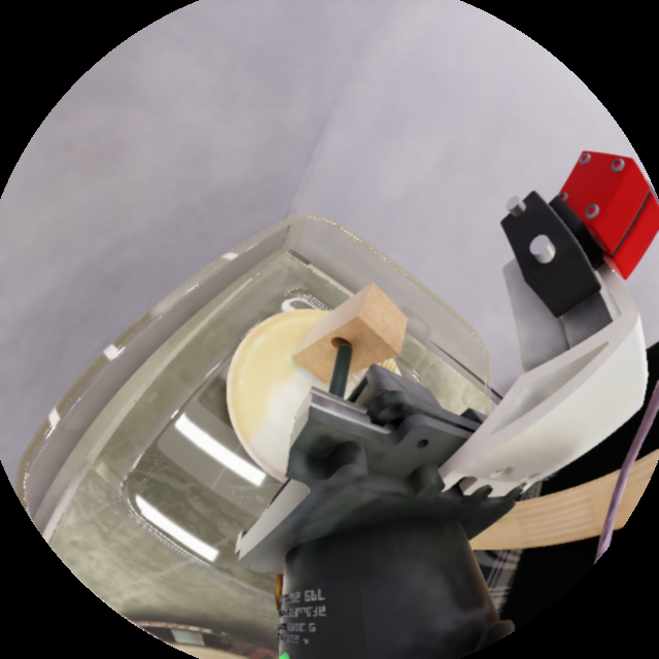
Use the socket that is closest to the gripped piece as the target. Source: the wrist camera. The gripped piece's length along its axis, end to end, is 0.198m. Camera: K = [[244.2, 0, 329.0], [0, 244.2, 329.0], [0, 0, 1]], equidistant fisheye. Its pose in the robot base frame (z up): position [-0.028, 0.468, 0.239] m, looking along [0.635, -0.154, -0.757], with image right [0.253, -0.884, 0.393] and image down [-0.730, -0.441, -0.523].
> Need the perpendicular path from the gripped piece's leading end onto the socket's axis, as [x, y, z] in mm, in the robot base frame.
[0.4, 3.4, -3.2]
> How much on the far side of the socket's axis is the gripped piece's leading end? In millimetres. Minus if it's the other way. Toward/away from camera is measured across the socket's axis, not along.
-2.4
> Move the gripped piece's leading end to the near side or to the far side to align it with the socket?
far side
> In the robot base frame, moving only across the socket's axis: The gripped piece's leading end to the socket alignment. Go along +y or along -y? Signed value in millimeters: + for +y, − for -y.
3.4
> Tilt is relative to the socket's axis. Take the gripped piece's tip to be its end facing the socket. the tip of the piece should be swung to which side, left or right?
right
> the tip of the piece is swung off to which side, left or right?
left
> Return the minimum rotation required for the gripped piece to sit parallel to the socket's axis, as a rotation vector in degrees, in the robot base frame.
[-1, -6, -8]
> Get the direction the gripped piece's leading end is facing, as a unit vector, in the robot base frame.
[0.99, 0.03, -0.10]
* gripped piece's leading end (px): [345, 346]
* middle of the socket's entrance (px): [341, 344]
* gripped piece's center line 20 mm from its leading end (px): [342, 366]
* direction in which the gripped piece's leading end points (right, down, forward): [0.19, -0.69, 0.70]
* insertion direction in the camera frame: [0.36, -0.67, 0.65]
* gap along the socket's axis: 2.3 mm
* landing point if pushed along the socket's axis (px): [346, 345]
